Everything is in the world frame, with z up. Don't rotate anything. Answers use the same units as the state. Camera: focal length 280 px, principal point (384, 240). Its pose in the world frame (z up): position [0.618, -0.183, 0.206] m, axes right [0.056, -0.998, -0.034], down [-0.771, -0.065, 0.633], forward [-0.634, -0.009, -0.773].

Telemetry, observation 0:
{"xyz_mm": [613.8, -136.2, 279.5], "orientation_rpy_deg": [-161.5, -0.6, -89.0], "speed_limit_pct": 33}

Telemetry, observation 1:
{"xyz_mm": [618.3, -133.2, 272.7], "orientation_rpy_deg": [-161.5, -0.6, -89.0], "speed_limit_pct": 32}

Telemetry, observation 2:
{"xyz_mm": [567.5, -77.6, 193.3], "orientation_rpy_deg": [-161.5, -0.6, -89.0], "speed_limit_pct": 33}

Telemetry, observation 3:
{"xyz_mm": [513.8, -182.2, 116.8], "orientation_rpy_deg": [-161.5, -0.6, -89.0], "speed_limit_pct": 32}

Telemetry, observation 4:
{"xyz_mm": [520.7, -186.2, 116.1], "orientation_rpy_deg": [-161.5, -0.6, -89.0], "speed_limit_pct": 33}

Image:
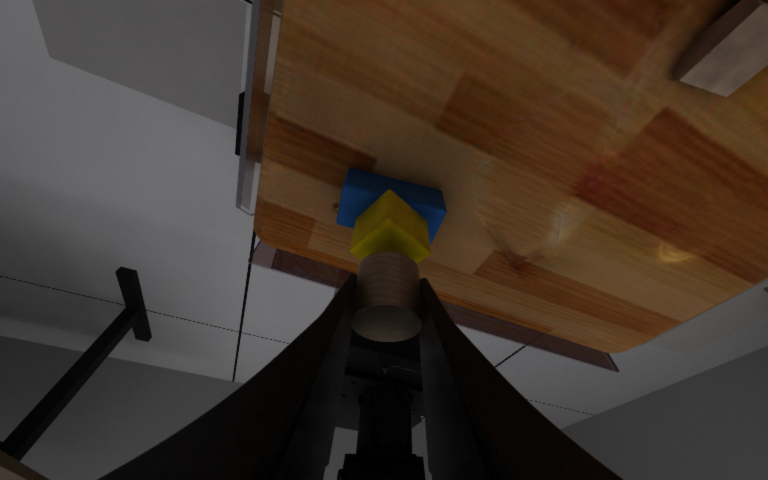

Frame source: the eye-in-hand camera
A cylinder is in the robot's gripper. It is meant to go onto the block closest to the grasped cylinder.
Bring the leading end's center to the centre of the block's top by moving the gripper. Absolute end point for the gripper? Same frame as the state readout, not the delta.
[520.7, -186.9, 102.1]
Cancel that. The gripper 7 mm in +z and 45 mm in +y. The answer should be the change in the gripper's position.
[0.0, 45.0, 7.0]
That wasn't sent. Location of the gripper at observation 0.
[613.8, -136.2, 279.5]
